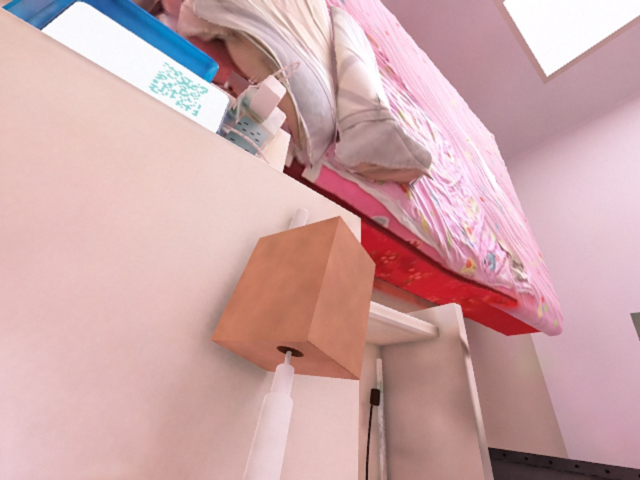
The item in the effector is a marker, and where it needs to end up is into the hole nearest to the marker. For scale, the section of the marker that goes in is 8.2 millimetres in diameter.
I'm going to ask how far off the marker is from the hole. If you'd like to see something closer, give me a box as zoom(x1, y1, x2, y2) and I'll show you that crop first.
zoom(220, 310, 350, 440)
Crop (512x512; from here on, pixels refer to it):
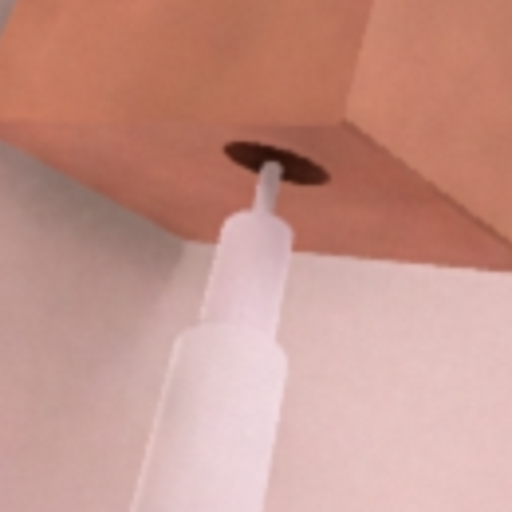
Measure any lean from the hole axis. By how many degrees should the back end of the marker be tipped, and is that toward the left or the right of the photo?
4°, toward the left.
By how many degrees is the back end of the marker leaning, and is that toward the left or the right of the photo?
4°, toward the right.
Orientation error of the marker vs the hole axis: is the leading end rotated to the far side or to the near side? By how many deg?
Far side, 20 degrees
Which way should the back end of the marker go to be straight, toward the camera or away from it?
Away from the camera, by 20°.
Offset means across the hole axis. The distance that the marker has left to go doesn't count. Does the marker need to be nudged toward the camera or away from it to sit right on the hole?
Away from it
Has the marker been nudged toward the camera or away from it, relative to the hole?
Toward it
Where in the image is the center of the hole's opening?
(276, 164)
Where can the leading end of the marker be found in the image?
(273, 162)
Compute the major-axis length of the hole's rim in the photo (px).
112 px
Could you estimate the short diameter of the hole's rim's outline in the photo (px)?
31 px
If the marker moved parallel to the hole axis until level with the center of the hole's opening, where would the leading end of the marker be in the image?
(278, 147)
